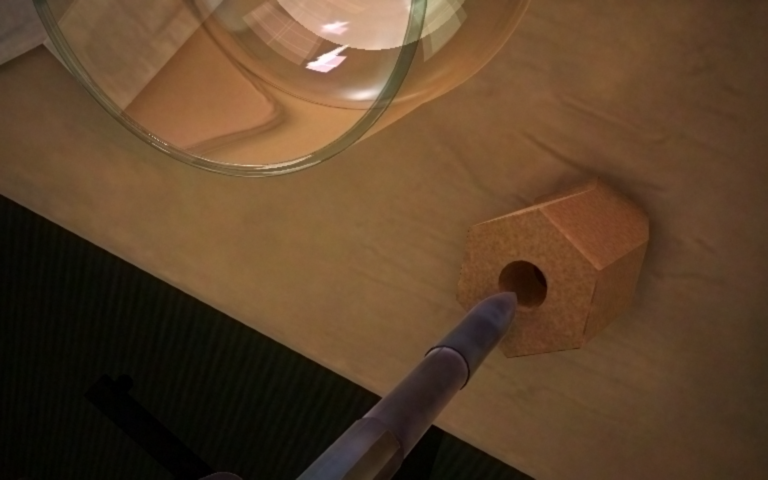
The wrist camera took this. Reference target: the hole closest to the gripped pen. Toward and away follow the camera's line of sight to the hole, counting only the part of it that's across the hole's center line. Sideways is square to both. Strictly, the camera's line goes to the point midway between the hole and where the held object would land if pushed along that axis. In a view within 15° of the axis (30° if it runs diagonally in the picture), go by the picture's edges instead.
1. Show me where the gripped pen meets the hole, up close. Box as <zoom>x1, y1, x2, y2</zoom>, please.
<zoom>380, 190, 580, 390</zoom>
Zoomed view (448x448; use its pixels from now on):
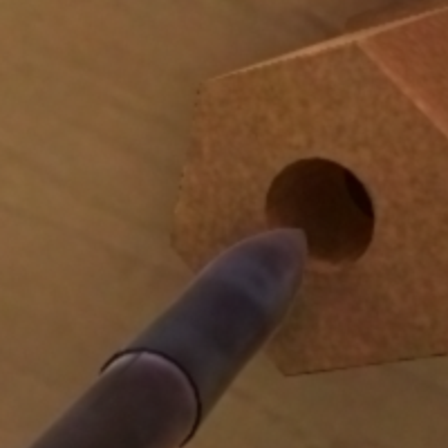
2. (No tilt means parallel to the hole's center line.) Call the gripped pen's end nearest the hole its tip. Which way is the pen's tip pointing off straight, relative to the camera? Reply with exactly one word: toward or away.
away
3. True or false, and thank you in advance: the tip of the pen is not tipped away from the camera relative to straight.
False
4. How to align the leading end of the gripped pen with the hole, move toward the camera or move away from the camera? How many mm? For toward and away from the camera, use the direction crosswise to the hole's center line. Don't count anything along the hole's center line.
2.0 mm toward
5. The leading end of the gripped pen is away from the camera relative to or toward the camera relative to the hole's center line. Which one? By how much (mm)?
2.0 mm away
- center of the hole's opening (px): [318, 215]
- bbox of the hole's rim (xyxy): [265, 158, 374, 272]
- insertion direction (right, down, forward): [0.58, -0.17, 0.80]
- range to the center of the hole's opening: 18.6 cm
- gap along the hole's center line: 2.4 mm
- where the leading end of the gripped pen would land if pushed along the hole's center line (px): [308, 229]
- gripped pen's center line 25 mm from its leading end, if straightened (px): [194, 292]
